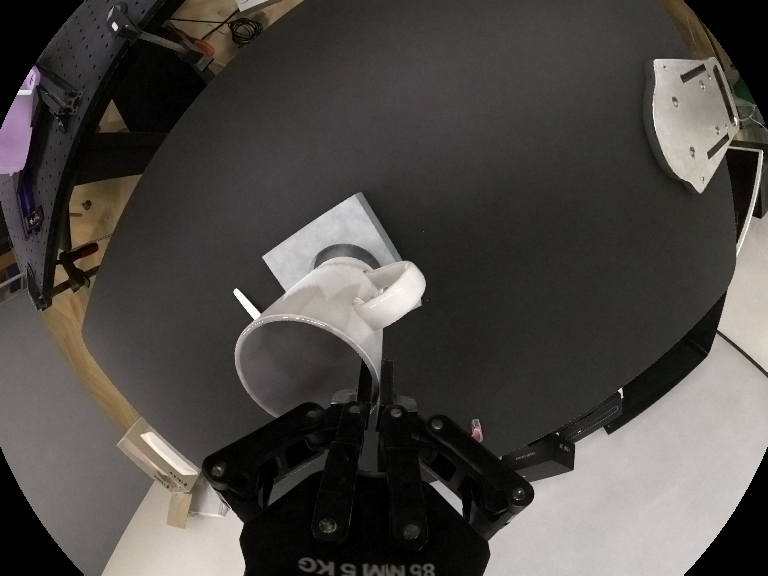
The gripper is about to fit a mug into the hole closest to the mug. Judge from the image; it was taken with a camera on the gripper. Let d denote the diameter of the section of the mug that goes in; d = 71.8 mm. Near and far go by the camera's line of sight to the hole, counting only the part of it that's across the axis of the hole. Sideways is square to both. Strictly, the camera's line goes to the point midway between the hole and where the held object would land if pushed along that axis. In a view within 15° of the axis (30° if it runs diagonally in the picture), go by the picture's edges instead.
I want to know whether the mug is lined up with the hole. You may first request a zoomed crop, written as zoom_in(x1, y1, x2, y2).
zoom_in(230, 180, 470, 420)
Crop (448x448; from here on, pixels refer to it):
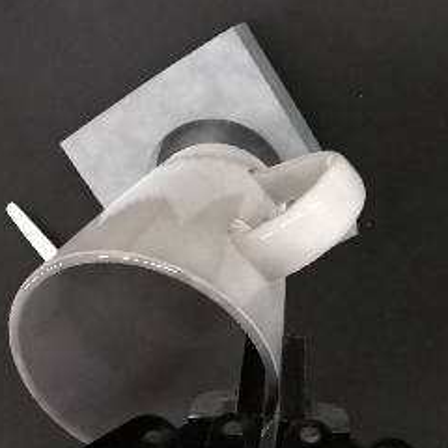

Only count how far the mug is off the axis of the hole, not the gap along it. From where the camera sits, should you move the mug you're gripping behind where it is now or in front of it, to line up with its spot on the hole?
In front

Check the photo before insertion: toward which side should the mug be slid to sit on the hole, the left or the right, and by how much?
The left, 4.8 mm

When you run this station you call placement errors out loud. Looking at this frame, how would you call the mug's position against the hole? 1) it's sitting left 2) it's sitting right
2

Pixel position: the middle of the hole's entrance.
(215, 190)

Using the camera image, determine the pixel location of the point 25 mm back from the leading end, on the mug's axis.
(206, 229)

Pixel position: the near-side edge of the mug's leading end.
(246, 150)

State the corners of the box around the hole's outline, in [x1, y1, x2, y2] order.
[145, 118, 289, 255]

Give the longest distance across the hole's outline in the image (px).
146

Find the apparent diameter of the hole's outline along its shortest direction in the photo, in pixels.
133

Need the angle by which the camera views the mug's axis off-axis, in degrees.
26

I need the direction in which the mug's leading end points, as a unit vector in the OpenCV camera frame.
[0.08, -0.38, 0.92]

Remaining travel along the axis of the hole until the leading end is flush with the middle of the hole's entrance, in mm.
3.1 mm

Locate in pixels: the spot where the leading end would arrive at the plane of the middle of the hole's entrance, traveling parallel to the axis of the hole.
(218, 205)

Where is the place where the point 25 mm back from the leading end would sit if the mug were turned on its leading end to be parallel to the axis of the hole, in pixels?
(207, 230)

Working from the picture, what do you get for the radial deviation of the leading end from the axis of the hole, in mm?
8.5
